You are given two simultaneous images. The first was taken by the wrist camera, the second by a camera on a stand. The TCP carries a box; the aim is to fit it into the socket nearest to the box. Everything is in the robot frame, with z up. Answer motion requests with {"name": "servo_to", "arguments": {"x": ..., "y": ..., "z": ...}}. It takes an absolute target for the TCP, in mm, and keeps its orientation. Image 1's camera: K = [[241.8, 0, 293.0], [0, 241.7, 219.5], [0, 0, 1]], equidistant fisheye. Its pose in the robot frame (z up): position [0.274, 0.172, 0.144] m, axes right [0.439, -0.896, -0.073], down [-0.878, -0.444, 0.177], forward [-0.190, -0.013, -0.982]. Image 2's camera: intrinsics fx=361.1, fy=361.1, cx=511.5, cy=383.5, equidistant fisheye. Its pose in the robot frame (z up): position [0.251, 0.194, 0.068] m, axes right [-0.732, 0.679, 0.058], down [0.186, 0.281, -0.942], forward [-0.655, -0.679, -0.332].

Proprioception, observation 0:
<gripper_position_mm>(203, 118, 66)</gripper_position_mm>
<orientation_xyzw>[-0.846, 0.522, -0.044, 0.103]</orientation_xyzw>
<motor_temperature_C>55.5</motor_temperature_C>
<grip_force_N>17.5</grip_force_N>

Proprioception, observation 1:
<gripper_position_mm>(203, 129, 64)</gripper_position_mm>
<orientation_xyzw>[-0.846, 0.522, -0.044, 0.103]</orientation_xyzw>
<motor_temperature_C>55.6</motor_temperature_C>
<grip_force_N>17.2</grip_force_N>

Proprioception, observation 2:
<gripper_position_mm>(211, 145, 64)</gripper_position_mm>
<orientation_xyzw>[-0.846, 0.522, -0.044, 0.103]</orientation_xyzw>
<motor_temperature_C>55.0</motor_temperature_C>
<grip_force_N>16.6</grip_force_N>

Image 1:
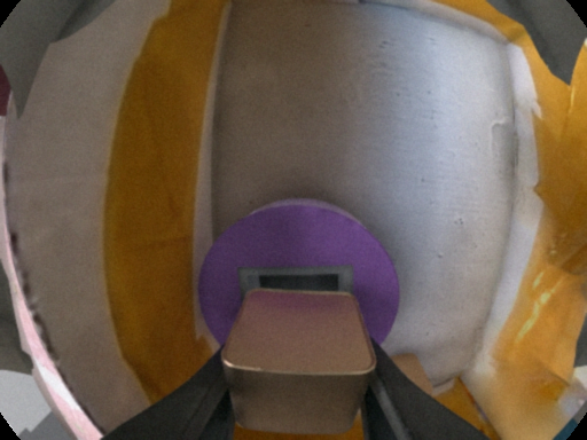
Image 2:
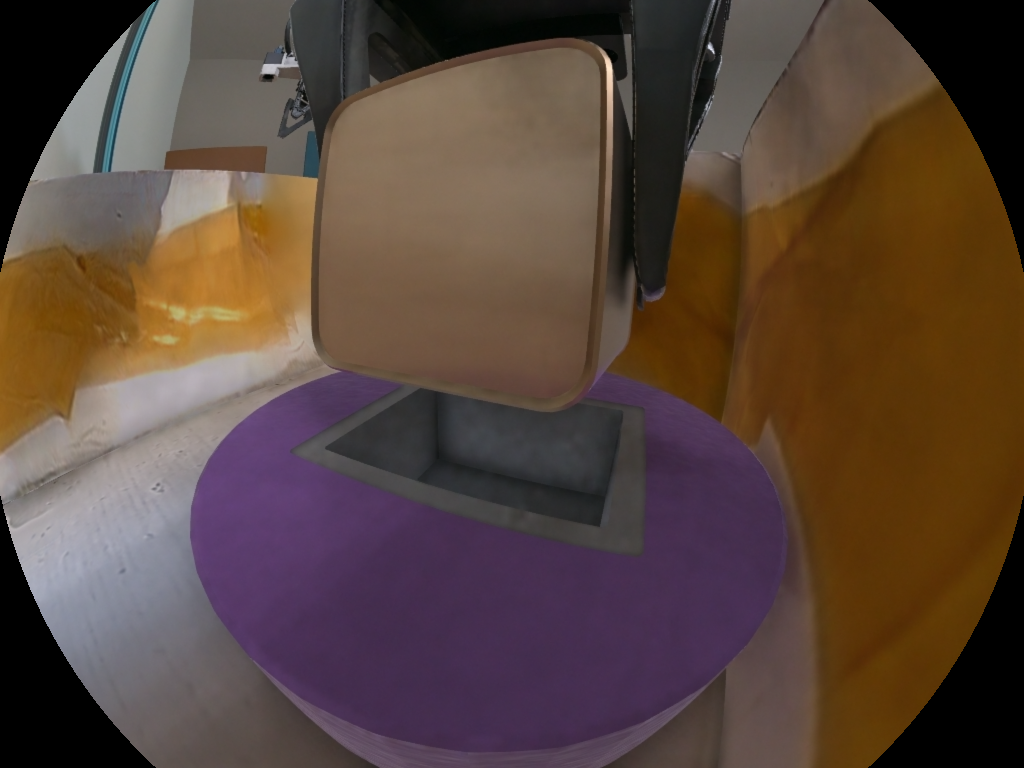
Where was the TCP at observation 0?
(203, 118, 66)
